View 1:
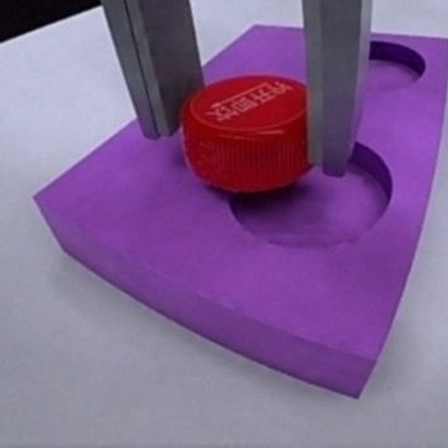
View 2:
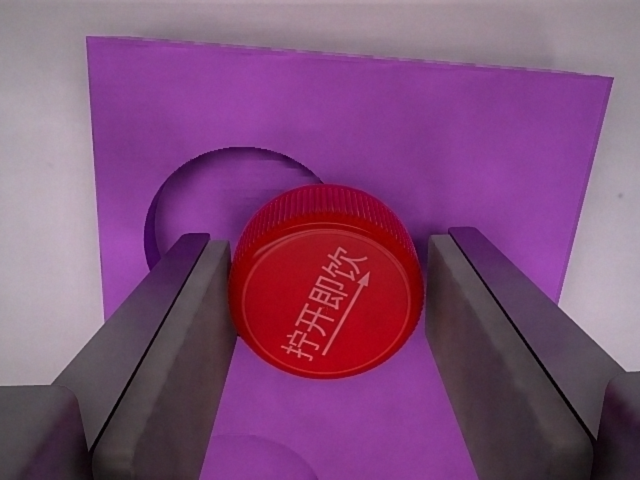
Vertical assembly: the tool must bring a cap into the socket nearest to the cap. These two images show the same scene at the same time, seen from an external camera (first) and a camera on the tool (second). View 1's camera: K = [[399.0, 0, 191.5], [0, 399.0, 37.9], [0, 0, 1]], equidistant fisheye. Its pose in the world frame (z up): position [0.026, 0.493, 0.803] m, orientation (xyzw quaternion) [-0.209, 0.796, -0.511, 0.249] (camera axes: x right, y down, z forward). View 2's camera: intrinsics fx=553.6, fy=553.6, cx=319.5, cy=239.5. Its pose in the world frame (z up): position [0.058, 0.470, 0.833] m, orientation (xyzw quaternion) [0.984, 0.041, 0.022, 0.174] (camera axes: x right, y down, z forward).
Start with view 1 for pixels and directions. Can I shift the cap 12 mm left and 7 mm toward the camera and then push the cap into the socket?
No. That move goes the wrong way. Swing the cap's tail end 3° left and 5° toward the camera, pivoting on its leading end. Move the cap 12 mm right and 7 mm toward the camera. Then push it straight in.
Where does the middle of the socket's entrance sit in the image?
(309, 183)
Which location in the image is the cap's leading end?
(253, 150)
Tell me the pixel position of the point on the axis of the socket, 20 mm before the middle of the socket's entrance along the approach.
(307, 104)
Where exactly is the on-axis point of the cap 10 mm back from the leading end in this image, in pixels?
(250, 110)
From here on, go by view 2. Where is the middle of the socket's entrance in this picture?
(246, 247)
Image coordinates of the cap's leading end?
(324, 266)
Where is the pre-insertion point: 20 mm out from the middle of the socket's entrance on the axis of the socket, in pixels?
(232, 298)
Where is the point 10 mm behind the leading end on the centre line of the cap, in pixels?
(325, 298)
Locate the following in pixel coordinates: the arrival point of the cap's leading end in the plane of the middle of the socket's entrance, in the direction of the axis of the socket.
(323, 255)
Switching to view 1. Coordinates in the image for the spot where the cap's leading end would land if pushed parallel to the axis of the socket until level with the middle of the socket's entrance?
(255, 167)
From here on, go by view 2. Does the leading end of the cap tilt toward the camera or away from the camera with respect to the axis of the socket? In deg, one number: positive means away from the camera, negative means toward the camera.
-6
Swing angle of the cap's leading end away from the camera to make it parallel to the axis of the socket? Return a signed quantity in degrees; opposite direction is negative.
+6
